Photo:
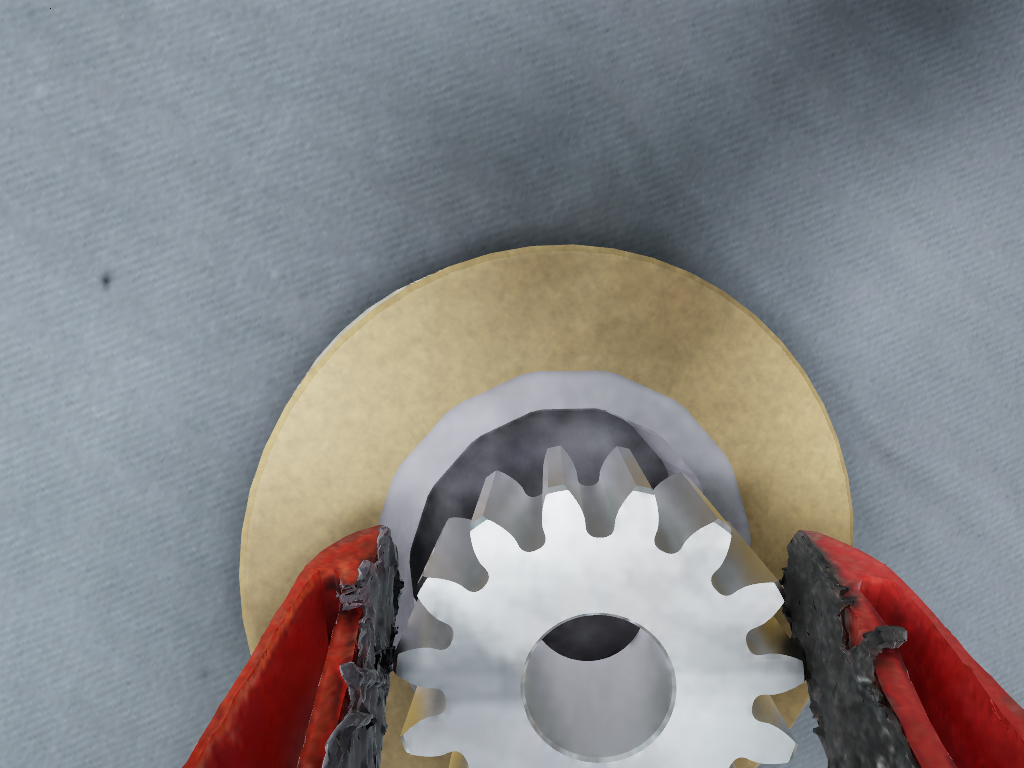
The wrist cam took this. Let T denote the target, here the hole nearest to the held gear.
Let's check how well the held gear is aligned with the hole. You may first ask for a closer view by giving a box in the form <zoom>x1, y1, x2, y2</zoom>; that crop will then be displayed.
<zoom>260, 178, 850, 768</zoom>
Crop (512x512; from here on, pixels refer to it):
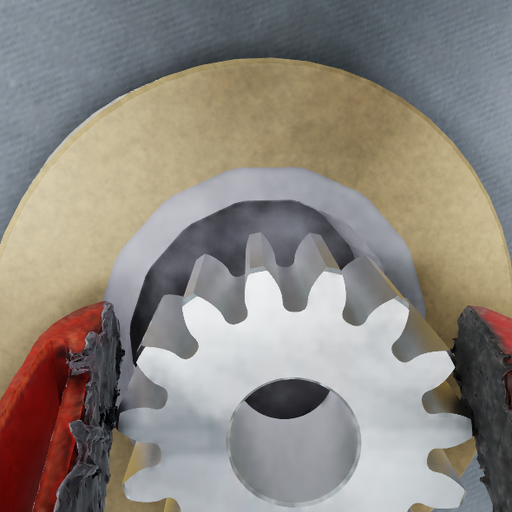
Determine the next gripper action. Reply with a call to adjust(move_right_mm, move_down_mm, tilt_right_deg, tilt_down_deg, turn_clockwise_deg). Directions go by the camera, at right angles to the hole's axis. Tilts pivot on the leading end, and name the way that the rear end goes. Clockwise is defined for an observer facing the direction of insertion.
adjust(-1.1, -3.8, 13, 0, 0)
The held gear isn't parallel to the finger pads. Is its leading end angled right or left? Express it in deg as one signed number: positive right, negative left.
1
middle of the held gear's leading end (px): [283, 369]
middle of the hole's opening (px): [267, 334]
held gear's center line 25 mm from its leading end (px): [293, 441]
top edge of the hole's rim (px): [268, 198]
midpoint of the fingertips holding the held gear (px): [286, 345]
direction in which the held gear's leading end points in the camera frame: [0.04, -0.09, 1.00]
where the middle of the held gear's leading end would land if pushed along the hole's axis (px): [274, 358]
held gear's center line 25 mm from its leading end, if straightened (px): [340, 438]
